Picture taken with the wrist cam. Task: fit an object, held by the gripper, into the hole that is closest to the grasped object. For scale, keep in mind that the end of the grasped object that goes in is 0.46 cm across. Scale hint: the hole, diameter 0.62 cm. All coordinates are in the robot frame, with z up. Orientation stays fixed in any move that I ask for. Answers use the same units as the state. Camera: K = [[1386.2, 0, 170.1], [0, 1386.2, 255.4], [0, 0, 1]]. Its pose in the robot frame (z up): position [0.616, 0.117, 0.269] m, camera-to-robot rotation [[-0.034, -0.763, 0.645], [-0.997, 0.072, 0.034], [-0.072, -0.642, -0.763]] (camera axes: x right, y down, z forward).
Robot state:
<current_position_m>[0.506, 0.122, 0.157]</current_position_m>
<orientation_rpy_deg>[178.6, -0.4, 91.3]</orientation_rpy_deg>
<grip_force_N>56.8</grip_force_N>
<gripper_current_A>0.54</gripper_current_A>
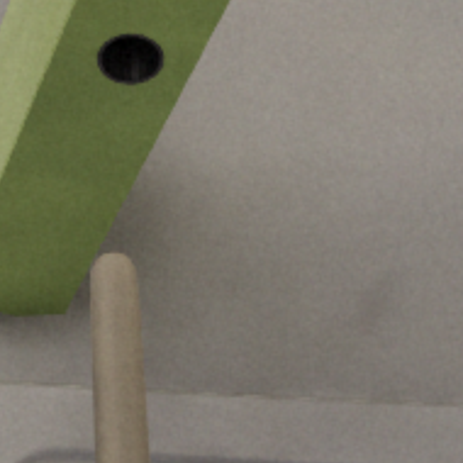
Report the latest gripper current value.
0.54 A
